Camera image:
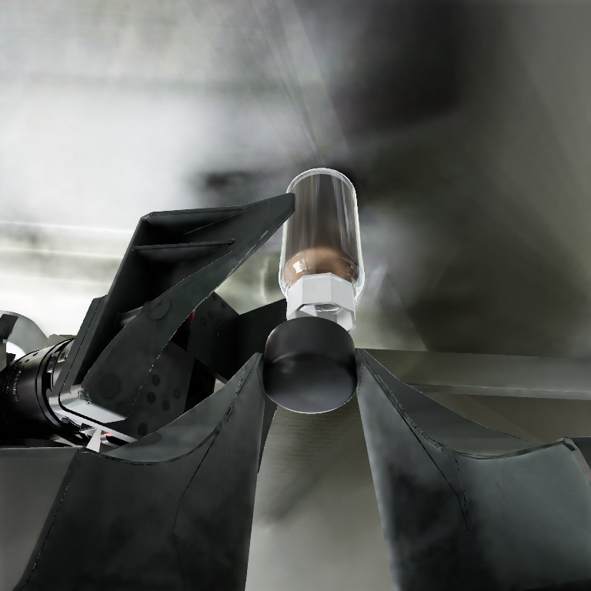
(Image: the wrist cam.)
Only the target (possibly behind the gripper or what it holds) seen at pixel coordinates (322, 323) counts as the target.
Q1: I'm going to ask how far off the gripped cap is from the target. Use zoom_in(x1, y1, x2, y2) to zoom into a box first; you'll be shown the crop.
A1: zoom_in(220, 270, 400, 450)
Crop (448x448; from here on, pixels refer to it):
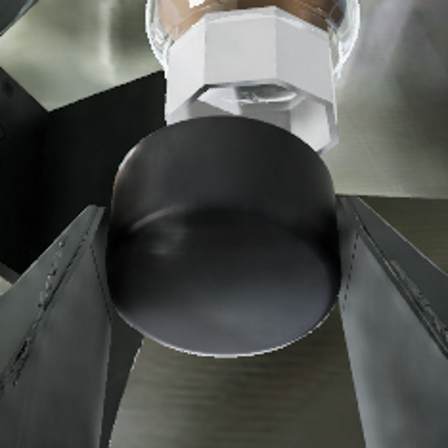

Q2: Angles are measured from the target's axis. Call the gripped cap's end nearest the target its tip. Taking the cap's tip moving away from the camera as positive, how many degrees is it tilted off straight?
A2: 14°

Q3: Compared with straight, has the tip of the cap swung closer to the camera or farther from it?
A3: farther

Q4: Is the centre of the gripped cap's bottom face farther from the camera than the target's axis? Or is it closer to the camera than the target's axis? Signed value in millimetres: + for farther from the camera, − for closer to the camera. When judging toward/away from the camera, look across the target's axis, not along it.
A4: 0
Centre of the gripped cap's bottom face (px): (223, 197)
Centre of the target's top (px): (253, 131)
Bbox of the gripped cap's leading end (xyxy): [114, 113, 334, 269]
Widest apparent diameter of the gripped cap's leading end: 220 px
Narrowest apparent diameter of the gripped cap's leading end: 155 px
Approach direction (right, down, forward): [0.04, -0.79, 0.62]
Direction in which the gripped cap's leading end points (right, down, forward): [0.05, -0.61, 0.79]
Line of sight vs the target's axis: 56 degrees
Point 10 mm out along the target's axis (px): (254, 180)
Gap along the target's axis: 13 mm
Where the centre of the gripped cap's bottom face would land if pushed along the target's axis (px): (224, 130)
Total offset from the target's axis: 5 mm
